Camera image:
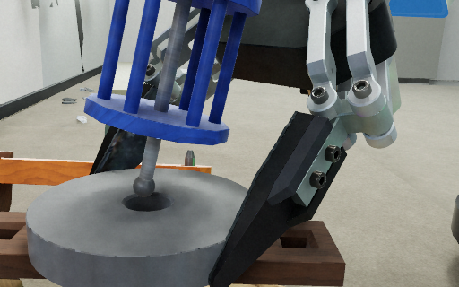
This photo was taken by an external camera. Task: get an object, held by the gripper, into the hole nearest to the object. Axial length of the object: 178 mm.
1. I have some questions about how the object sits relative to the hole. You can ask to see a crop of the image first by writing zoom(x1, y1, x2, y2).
zoom(80, 110, 190, 220)
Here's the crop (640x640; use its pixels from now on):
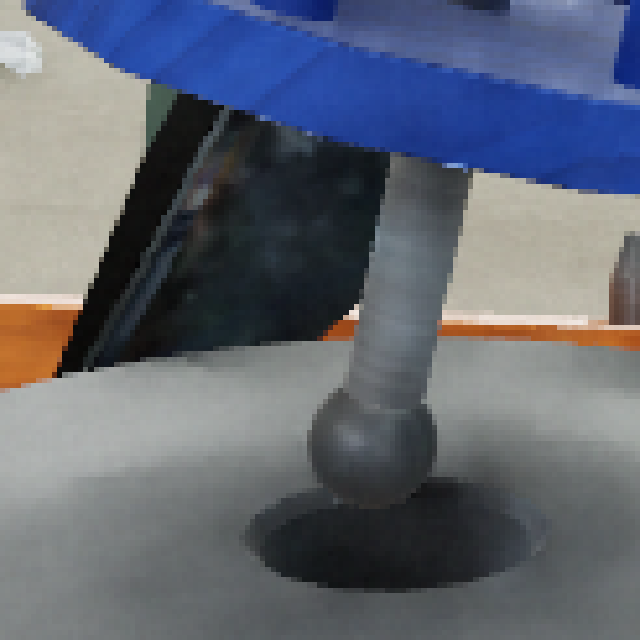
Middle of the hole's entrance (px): [397, 532]
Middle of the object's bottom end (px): [360, 503]
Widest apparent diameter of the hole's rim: 287 px
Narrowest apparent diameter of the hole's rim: 106 px
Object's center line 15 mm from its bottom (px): [409, 272]
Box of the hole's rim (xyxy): [252, 481, 538, 588]
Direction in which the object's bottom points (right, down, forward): [-0.24, 0.96, 0.18]
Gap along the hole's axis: 1.0 mm
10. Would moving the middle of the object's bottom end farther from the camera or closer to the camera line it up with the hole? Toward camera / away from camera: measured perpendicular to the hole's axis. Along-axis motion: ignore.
Closer
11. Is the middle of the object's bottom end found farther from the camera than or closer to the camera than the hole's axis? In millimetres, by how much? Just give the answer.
2.4 mm farther
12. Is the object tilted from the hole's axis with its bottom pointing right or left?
Left
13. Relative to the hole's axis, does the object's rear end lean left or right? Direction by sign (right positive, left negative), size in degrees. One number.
12.0
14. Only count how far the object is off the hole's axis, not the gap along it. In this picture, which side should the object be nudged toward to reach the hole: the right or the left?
It should be nudged toward the right.
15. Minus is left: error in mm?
-2.3 mm
